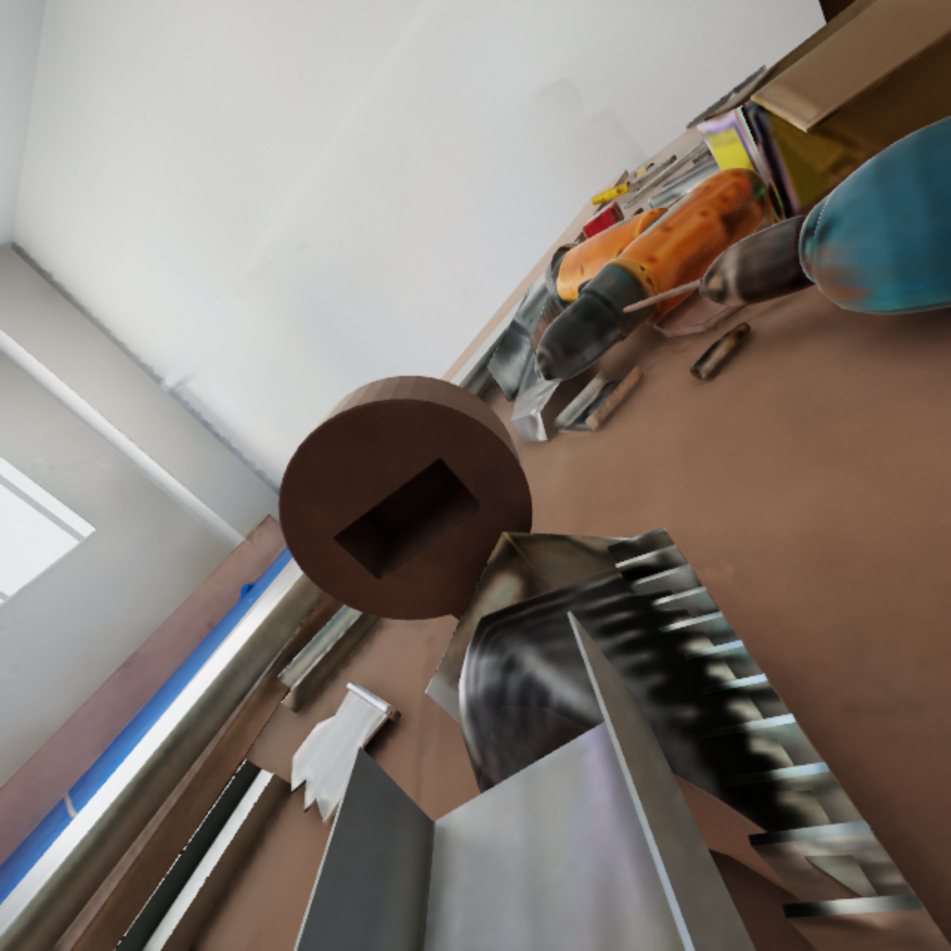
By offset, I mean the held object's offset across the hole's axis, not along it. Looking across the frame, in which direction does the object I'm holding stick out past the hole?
To the right.
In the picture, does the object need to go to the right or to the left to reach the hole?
It needs to go to the left.
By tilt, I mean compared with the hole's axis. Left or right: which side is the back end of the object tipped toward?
Left
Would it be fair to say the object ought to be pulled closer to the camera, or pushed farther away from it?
pushed
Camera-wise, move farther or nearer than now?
Farther
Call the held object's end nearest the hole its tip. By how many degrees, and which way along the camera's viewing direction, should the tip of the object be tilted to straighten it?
10° toward the camera
